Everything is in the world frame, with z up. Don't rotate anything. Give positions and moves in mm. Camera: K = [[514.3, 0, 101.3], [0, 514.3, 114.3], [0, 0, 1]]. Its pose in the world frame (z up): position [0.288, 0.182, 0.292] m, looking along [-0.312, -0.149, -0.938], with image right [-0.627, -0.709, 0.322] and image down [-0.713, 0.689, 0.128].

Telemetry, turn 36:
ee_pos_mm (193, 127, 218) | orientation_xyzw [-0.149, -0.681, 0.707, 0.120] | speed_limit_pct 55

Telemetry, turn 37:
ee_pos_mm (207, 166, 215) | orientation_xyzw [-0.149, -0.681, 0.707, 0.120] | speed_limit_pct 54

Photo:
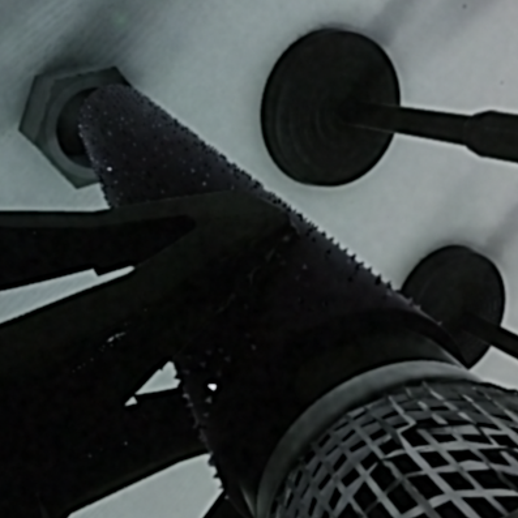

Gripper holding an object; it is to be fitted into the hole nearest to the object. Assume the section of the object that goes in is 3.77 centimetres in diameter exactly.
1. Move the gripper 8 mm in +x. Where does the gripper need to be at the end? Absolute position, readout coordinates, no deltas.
(215, 166, 215)
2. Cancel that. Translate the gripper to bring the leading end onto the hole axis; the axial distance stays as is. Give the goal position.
(205, 173, 215)
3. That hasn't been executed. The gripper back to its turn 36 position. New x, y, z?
(193, 127, 218)
